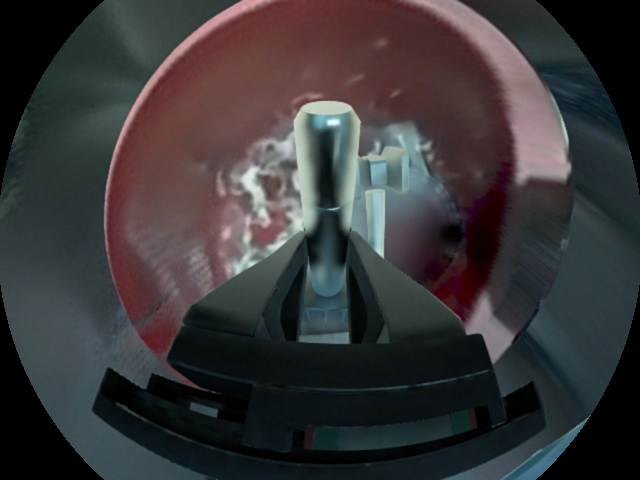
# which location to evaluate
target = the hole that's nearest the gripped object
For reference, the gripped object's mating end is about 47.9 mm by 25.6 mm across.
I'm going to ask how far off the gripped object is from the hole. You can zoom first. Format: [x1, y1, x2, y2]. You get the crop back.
[190, 70, 510, 390]
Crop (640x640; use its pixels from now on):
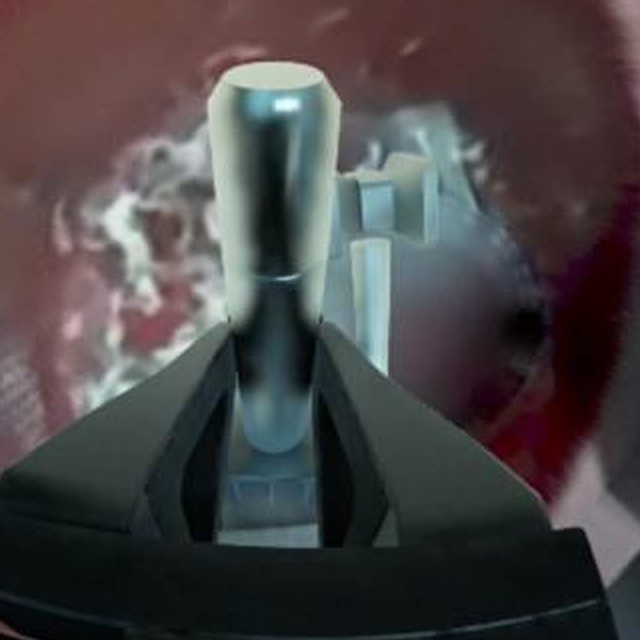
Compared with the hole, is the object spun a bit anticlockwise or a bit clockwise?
clockwise
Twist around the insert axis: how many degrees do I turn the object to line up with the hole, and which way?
8.8°, counterclockwise
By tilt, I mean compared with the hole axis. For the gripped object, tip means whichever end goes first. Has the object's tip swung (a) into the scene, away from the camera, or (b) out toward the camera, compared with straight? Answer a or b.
b
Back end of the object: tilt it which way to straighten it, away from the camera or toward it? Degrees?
Toward the camera, 3.1°
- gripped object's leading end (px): (274, 473)
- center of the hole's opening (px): (281, 491)
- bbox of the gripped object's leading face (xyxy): [207, 439, 337, 508]
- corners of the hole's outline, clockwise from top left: (216, 461), (338, 452), (349, 520), (218, 531)
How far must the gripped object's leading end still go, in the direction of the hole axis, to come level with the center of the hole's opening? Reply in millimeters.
Hard to tell at this size: about 19 to 39 mm. A closer look would settle it.
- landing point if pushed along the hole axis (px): (272, 490)
